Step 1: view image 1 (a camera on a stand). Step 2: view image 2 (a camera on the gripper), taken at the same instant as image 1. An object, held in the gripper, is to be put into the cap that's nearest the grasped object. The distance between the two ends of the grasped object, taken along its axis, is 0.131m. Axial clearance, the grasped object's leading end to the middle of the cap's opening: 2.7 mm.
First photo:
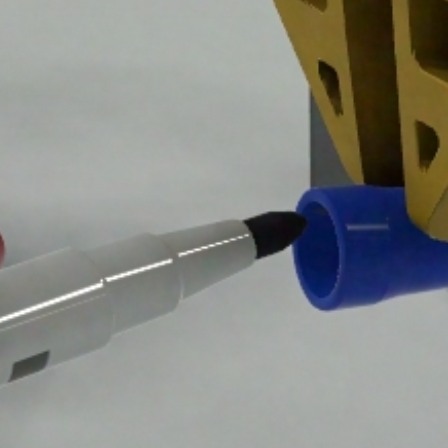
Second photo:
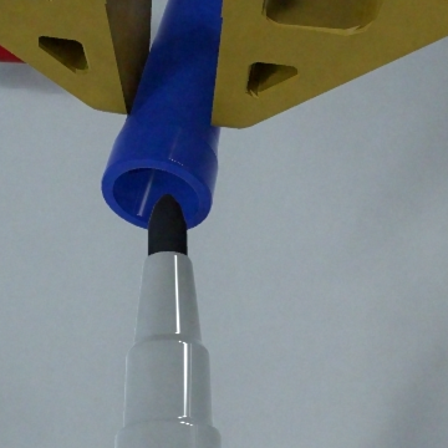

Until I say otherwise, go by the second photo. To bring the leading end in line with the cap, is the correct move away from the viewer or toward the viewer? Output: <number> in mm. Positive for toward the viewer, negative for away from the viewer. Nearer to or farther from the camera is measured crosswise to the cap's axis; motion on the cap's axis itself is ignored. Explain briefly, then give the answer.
The second photo: leading end at [167, 195], cap at [155, 198]
The first photo: leading end at [305, 220], cap at [317, 249]
Let g be the gap along the axis, d the offset away from the second photo's camera, and s the offset to the right in the second photo
s ≈ 1.3 mm
In the second photo it looks -0.7 mm out along the axis: 0.79 g + 0.61 d = -0.7
In the first photo it looks -3.3 mm across the axis (down is positive): 0.86 d + 0.5 s = -3.3
Solving: g = 2.7 mm, d = -4.6 mm
So: -4.6
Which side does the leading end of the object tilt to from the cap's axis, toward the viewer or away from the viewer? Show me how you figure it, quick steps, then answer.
If it were straight, the object would be seen about 52° from end-on
It's seen about 59° from end-on
Its tail end leans 59 - 52 = 7° away from the viewer, so its leading end points toward the viewer
So: Toward
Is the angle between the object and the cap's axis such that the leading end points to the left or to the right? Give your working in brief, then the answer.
Leading end at [167, 195]
20 mm back along its center line: [168, 355]
If it were straight, that would be at [131, 341]
The difference has a component of 39.4 px to the right
At about 9.17 px/mm, that's 39.4 / 9.17 = 4.3 mm
Its tail end leans asin(4.3 / 20) = 12° that way, so its leading end points to the left
So: Left
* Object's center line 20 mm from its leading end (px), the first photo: [155, 273]
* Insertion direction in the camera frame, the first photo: [0.90, -0.09, 0.43]
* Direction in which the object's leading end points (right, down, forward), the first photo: [0.79, -0.28, 0.54]
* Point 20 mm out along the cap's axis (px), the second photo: [120, 337]
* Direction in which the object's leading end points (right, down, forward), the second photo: [0.01, -0.95, 0.32]
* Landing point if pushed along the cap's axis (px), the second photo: [171, 177]
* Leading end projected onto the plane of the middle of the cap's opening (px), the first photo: [327, 218]
